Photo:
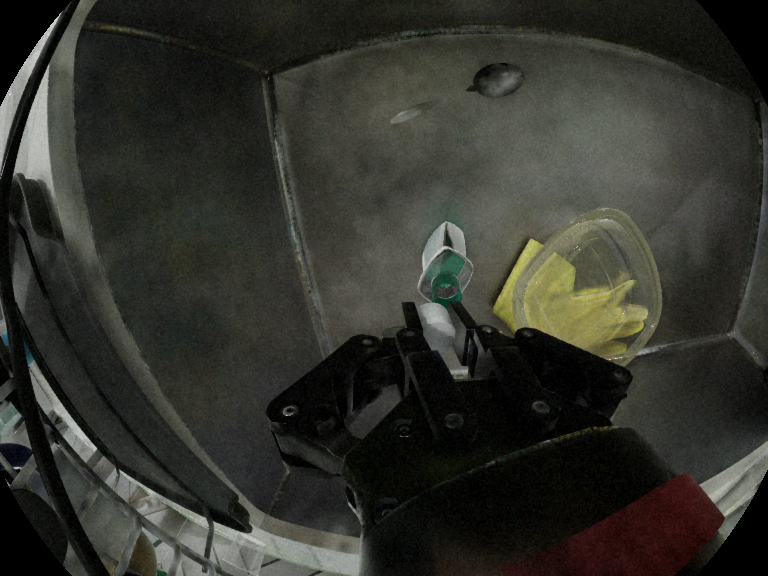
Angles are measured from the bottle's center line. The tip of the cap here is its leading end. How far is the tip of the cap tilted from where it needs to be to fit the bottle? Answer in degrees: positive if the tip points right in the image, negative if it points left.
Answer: -13°
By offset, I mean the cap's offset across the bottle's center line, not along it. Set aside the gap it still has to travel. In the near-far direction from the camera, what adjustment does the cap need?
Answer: Move it nearer the camera.
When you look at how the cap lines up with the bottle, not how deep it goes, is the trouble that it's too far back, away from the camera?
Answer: Yes
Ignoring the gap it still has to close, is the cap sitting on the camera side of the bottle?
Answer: No
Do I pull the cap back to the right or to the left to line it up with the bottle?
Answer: right
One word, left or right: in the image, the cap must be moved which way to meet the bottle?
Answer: right
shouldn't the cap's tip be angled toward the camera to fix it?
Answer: no
